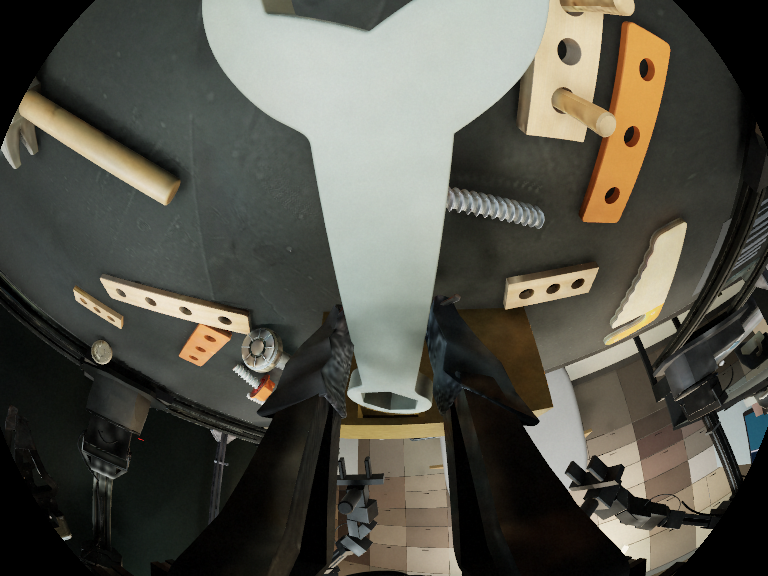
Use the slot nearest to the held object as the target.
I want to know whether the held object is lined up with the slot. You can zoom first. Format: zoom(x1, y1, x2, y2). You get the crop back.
zoom(170, 160, 530, 520)
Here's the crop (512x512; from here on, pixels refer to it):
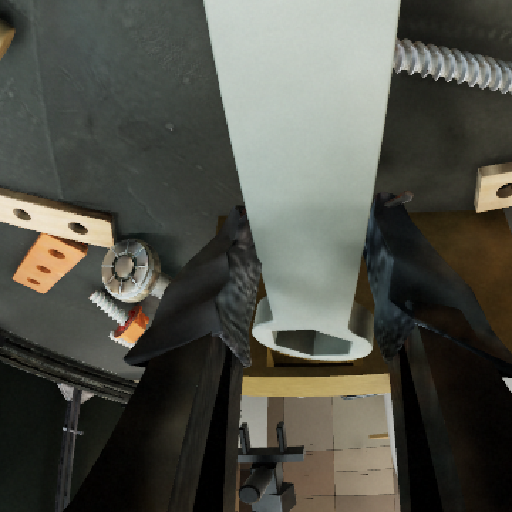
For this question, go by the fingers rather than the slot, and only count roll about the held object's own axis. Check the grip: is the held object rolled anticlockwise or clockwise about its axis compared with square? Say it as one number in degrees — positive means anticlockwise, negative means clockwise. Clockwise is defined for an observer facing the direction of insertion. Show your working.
Across its leading end, its midline runs from [293, 343] to [335, 349]
Square in the fingers, that would run from [293, 346] to [335, 346]
So it's rolled about 8° clockwise
Answer: -8
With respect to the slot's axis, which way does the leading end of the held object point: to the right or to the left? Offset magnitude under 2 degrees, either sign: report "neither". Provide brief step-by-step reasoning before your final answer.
Leading end at [314, 346]
50 mm back along its center line: [312, 287]
If it were straight, that would be at [316, 288]
The difference has a component of 4.6 px to the left
At about 4.11 px/mm, that's 4.6 / 4.11 = 1.1 mm
Its tail end leans asin(1.1 / 50) = 1° that way, so its leading end points to the right
Answer: neither
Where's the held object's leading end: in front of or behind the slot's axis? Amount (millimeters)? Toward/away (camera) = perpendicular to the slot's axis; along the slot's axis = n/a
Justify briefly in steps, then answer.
Leading end at [314, 346], slot at [314, 354]
Gap along the axis ≈ 19.4 mm
Pushed straight in, it lands at [313, 360]
Its miss has a component of 5.7 px toward the viewer
Scale that way ≈ 2.35 px/mm
Offset = 5.7 / 2.35 = 2.4 mm
Answer: 2.4 mm in front
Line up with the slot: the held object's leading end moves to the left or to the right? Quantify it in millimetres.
0.3 mm right
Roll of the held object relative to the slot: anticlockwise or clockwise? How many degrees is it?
10 degrees clockwise
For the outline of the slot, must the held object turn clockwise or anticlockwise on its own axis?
Anticlockwise
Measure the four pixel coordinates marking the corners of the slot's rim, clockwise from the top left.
[267, 342], [361, 340], [363, 365], [266, 366]
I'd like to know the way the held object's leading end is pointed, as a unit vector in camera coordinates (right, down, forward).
[0.03, 0.65, 0.76]
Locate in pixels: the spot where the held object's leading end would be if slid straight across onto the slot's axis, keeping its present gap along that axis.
[315, 340]
